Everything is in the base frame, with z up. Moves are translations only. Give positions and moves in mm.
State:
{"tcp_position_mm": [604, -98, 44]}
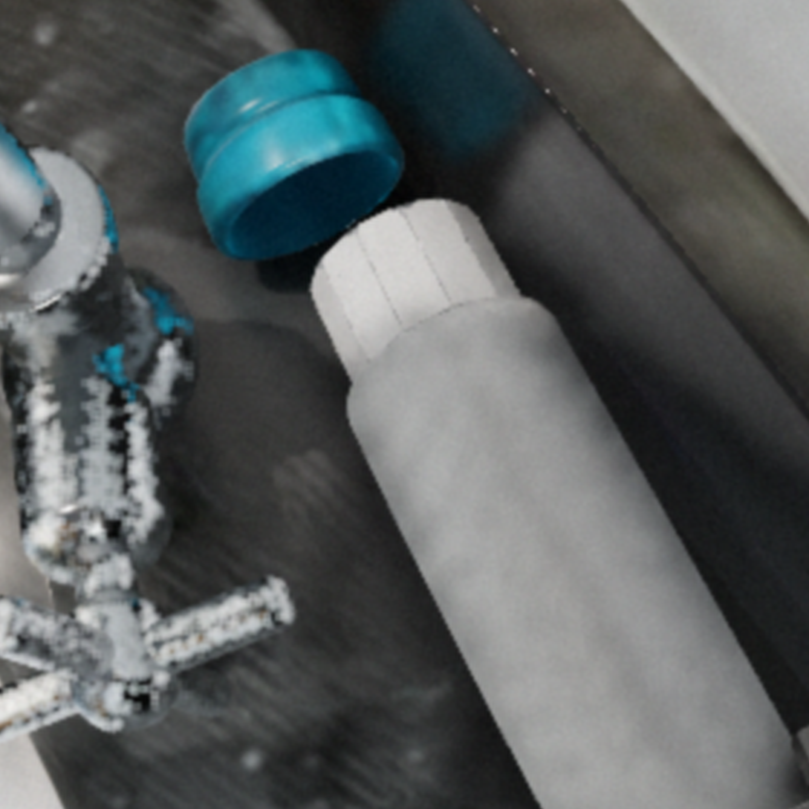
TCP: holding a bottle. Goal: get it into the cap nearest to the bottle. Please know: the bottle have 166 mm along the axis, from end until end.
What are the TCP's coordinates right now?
[604, -98, 44]
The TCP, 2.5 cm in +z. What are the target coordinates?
[604, -98, 69]
